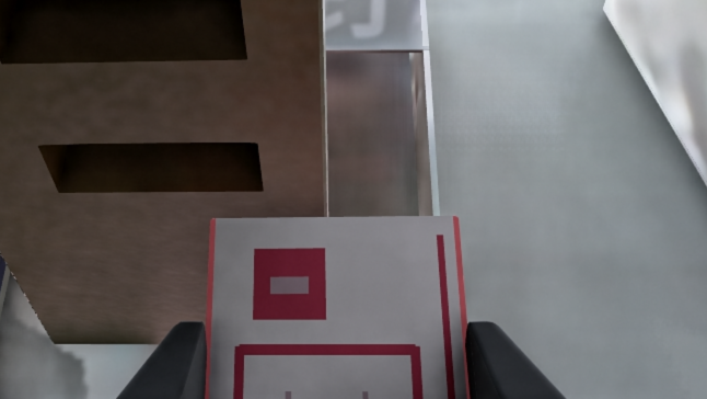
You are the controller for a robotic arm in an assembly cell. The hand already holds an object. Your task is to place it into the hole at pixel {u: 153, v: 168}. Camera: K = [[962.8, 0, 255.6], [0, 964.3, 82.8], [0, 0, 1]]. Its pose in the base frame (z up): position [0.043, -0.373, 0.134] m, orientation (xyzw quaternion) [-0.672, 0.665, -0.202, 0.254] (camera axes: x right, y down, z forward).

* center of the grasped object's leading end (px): [333, 232]
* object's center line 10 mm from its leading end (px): [335, 311]
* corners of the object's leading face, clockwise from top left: [210, 217], [458, 214], [449, 245], [221, 247]
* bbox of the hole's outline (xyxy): [37, 141, 263, 192]
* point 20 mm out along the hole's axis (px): [138, 298]
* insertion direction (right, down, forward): [0.03, -0.79, 0.61]
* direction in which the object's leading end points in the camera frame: [0.02, -0.89, 0.46]
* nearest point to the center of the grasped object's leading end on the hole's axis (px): [143, 258]
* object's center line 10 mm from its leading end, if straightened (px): [335, 305]
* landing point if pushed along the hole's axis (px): [332, 139]

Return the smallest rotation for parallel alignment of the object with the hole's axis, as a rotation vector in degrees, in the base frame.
[0, 10, 0]

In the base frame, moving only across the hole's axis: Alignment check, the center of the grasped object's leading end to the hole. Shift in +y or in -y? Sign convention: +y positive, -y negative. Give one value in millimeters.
25.5

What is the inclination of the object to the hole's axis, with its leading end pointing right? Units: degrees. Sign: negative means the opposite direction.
-1.3

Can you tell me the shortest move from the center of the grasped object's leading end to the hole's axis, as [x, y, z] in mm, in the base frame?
[0.0, 25.5, -7.0]

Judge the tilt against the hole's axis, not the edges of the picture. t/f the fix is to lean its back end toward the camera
true

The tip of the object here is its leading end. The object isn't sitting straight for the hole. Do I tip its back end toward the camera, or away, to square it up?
Toward

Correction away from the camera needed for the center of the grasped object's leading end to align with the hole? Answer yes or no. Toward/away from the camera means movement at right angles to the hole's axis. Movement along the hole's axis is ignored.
yes

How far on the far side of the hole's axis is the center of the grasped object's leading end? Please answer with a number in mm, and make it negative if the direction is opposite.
-9.7

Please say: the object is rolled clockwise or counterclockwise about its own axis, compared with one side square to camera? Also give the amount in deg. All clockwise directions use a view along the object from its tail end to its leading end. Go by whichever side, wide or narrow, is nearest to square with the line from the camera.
0.4° counterclockwise
